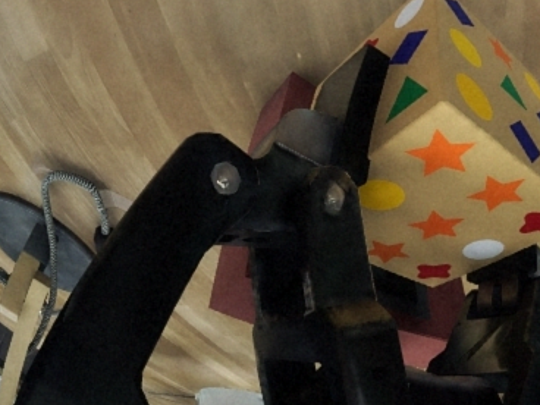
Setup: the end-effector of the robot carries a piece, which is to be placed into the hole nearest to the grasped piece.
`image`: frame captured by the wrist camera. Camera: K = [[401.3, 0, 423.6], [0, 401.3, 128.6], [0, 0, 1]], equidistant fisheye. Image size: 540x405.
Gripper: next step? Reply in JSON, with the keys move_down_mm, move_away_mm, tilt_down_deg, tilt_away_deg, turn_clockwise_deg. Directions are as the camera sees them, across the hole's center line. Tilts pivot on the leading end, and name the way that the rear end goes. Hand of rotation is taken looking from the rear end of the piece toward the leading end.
{"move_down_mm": 5.6, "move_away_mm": 10.8, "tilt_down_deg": -4, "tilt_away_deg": 7, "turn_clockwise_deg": -1}

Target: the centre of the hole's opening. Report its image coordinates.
[356, 218]

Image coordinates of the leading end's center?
[370, 186]

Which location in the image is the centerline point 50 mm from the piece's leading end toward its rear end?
[492, 103]

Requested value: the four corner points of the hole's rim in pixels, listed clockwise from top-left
[301, 132], [404, 194], [418, 305], [283, 253]

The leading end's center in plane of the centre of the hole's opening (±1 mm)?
No

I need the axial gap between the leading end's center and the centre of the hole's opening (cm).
2.1 cm

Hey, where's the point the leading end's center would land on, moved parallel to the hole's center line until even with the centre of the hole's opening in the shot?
[332, 217]
